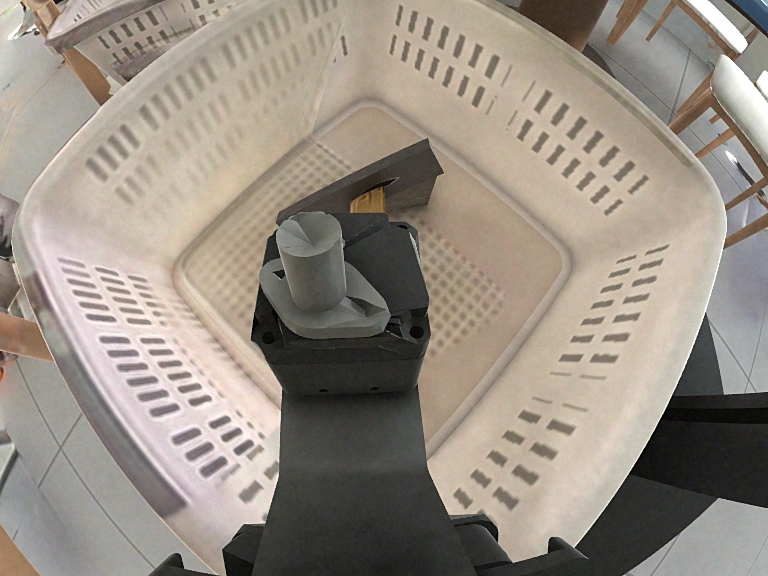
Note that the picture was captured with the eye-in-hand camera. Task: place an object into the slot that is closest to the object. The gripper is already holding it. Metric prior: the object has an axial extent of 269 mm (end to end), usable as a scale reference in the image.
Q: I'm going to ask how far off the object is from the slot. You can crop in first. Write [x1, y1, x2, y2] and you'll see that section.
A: [320, 150, 420, 250]
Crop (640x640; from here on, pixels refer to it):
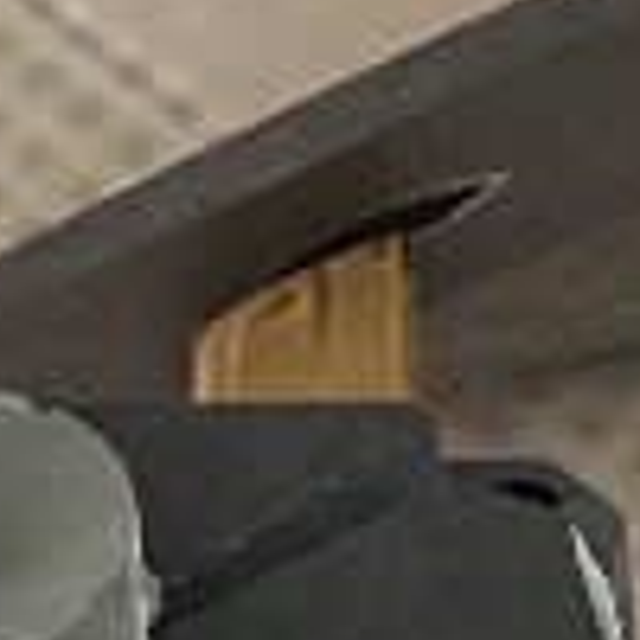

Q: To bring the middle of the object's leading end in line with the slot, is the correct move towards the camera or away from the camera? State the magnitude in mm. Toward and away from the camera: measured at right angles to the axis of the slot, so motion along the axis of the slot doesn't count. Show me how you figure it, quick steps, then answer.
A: Leading end at (300,281), slot at (373,234)
Gap along the axis ≈ 2.9 mm
Pushed straight in, it lands at (300,268)
Its miss has a component of 34.5 px away from the camera
Scale that way ≈ 6.01 px/mm
Offset = 34.5 / 6.01 = 5.7 mm
Final answer: Towards, 5.7 mm
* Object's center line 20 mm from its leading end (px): (299,373)
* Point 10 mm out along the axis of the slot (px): (373,280)
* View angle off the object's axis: 35 degrees
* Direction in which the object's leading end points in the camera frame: [-0.03, -0.77, 0.64]
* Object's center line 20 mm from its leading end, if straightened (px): (297,378)
